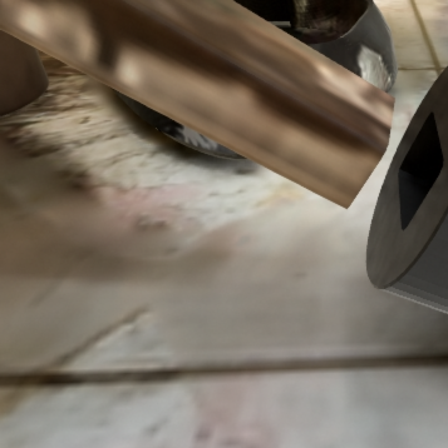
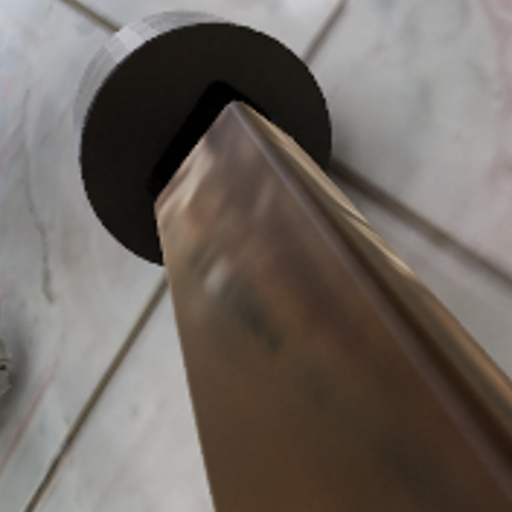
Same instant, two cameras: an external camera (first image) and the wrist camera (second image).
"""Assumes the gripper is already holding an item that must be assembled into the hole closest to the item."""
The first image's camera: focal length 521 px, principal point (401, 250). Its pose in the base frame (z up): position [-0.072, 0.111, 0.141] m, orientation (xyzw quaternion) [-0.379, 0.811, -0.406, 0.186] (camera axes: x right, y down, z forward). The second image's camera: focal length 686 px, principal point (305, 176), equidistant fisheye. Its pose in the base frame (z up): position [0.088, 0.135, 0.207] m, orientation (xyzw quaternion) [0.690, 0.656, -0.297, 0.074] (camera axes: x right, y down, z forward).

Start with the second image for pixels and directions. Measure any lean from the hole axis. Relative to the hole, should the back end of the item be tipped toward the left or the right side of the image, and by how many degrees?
Toward the right side, 6 degrees
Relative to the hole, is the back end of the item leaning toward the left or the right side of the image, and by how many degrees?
Toward the left side, 6 degrees
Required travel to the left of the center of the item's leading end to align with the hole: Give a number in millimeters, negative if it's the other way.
+0.3
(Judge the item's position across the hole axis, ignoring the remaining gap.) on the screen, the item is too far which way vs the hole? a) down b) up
a
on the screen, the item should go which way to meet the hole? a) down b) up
b
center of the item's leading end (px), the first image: (372, 150)
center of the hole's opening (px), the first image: (418, 168)
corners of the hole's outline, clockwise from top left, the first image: (432, 107), (445, 165), (401, 235), (397, 170)
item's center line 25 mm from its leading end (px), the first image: (290, 103)
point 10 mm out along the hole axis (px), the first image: (386, 153)
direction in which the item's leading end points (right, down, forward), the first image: [0.85, 0.44, 0.29]
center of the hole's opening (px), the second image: (211, 153)
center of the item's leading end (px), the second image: (225, 176)
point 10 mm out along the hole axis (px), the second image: (220, 164)
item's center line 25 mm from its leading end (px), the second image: (241, 211)
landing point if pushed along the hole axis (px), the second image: (212, 161)
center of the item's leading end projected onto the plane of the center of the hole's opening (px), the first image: (415, 169)
